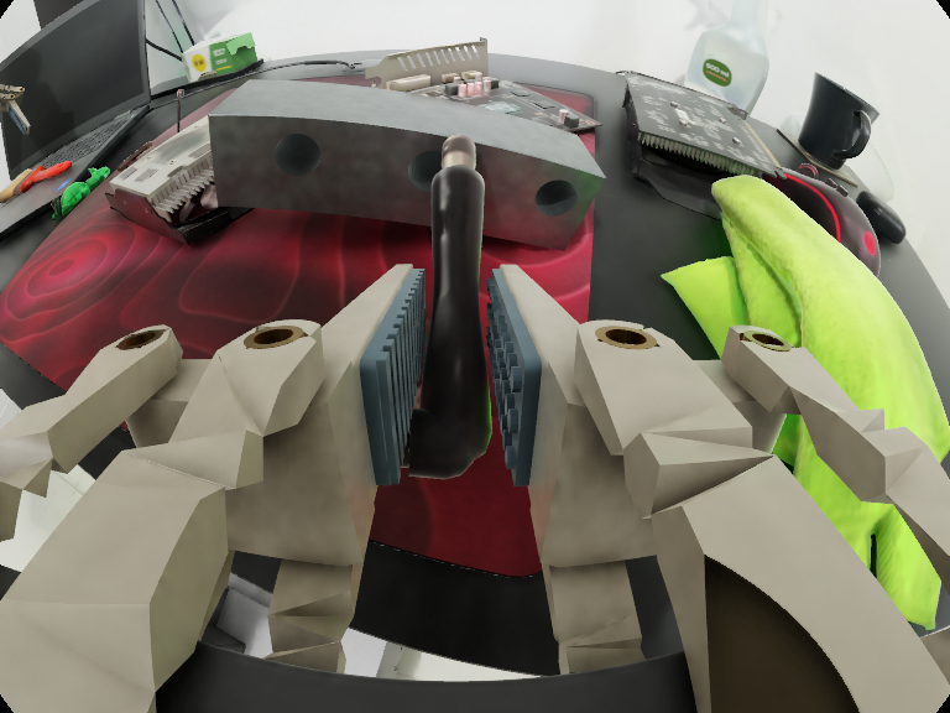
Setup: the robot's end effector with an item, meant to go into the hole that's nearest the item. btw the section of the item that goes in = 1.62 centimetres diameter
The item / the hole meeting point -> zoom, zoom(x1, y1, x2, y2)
zoom(350, 50, 590, 290)
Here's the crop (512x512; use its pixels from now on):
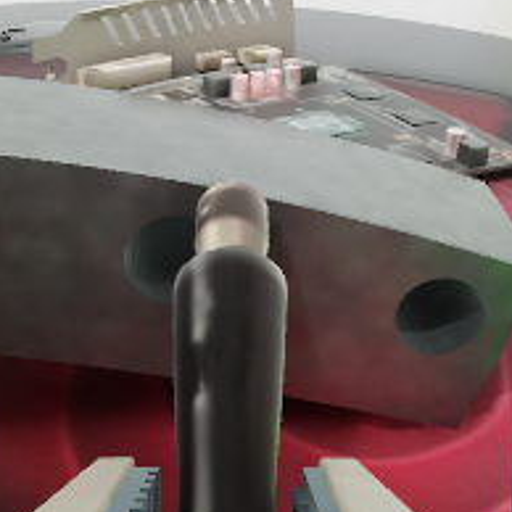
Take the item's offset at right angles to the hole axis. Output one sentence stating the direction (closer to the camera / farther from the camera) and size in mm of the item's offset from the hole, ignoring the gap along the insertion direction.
The item is 12 mm closer to the camera.
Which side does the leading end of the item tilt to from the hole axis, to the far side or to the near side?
near side
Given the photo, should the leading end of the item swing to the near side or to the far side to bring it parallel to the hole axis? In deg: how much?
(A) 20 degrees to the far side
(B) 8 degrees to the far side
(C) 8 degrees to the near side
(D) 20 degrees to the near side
B
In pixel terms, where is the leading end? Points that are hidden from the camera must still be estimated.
[232, 203]
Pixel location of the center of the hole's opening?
[175, 260]
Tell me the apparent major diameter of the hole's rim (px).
103
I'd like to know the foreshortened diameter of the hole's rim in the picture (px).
87
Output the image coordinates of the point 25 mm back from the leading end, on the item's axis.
[228, 297]
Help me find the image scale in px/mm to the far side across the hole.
4.9
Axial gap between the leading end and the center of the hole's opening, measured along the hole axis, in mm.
3 mm
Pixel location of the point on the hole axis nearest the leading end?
[175, 268]
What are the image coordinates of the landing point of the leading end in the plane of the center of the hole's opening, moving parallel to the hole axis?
[231, 196]
